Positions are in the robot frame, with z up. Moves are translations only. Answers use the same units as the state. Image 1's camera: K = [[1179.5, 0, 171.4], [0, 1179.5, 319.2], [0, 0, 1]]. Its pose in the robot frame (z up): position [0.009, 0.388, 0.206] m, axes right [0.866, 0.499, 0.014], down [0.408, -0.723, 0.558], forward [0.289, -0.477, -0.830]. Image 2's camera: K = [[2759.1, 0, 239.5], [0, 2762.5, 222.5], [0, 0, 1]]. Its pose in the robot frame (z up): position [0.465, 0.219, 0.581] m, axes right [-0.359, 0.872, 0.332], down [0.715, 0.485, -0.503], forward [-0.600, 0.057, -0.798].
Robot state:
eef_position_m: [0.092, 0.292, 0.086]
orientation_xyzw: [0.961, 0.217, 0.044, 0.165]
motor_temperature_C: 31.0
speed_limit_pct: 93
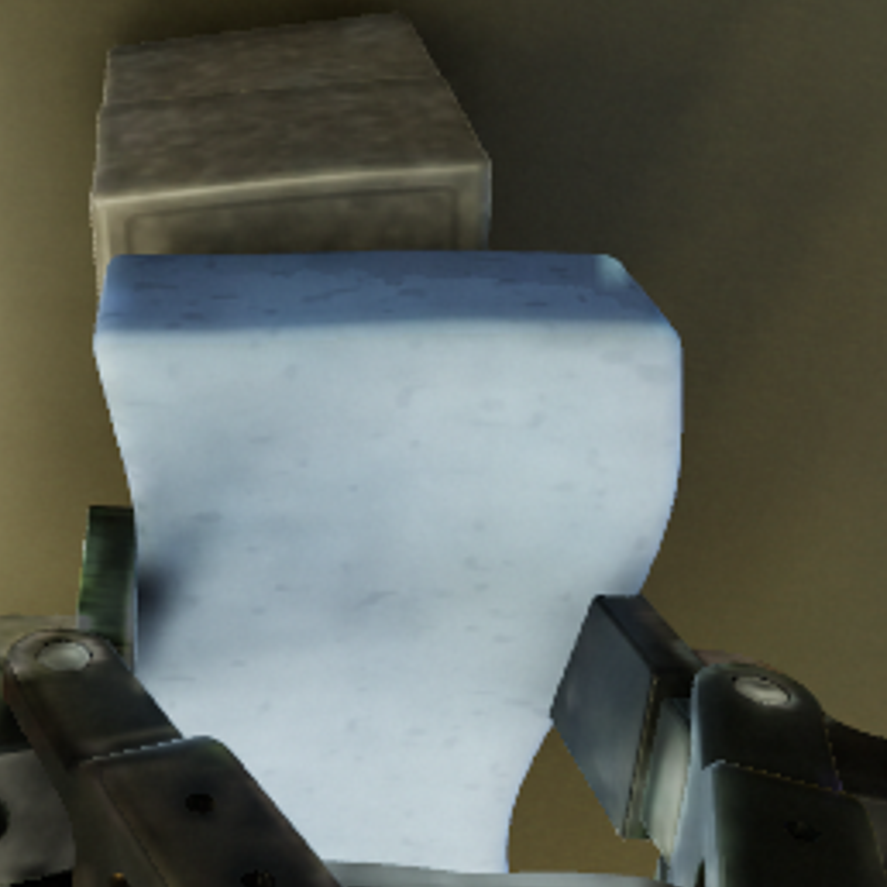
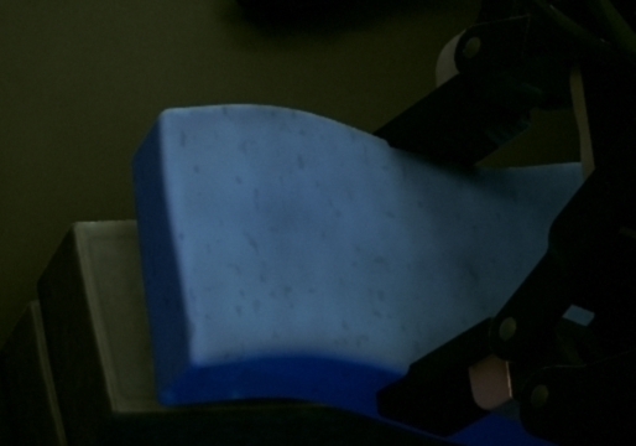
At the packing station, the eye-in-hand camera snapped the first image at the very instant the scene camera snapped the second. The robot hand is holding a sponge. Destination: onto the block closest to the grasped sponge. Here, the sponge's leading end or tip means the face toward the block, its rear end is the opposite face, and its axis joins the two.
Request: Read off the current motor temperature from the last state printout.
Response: 31.0 C
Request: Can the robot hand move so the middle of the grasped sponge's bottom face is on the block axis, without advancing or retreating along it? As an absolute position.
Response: [0.090, 0.290, 0.086]
